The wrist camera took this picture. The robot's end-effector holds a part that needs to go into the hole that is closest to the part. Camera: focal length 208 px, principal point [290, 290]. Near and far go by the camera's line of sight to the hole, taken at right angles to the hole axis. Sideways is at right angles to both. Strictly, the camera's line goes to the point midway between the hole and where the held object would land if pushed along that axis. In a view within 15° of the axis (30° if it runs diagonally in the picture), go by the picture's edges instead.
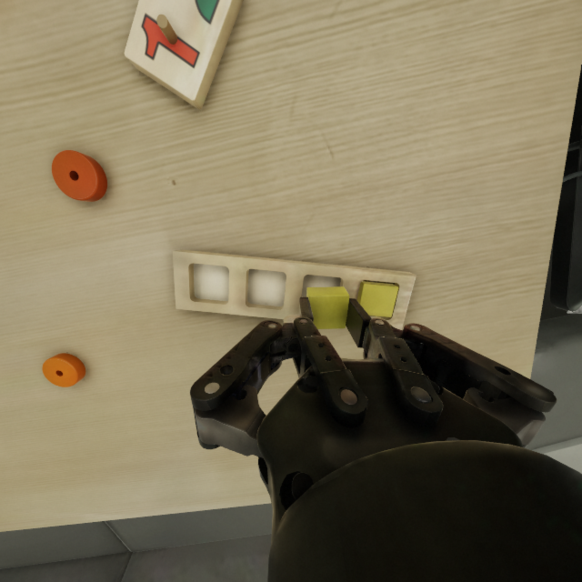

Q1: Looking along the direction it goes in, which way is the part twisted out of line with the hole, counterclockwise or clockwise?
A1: It's twisted 5.9° counterclockwise out of line.
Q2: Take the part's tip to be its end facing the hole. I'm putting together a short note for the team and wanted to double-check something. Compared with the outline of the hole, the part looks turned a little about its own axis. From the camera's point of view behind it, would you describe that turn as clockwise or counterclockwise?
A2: Counterclockwise
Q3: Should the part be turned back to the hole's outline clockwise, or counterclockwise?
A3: clockwise
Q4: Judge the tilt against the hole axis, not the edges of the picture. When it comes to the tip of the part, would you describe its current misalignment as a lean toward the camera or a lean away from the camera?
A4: Toward
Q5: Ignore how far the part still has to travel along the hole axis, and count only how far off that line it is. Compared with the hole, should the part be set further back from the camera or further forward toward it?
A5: Further forward
